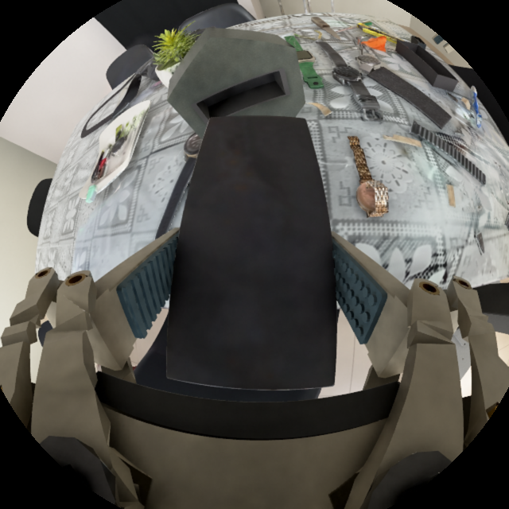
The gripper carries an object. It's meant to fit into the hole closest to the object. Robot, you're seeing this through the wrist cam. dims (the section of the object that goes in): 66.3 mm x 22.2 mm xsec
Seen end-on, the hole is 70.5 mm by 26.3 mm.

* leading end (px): (257, 127)
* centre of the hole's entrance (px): (242, 96)
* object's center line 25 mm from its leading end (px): (256, 148)
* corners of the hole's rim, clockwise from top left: (196, 103), (279, 70), (285, 94), (210, 123)
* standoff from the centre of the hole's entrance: 40.0 mm
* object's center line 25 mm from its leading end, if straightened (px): (266, 151)
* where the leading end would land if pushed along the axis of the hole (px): (245, 99)

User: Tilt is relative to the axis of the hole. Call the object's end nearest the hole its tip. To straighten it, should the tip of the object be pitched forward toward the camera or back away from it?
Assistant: The tip should be pitched forward toward the camera.

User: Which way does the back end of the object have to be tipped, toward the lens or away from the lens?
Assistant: Away from the lens

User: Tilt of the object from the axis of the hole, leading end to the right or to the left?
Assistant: right

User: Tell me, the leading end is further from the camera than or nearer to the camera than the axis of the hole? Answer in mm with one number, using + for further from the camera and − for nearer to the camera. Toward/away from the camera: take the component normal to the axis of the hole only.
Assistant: 4.7

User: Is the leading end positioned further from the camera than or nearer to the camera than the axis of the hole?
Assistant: further

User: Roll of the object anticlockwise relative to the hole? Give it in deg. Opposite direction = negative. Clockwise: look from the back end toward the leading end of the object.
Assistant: -16.9

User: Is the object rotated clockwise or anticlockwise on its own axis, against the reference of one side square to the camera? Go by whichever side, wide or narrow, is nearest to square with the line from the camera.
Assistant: anticlockwise
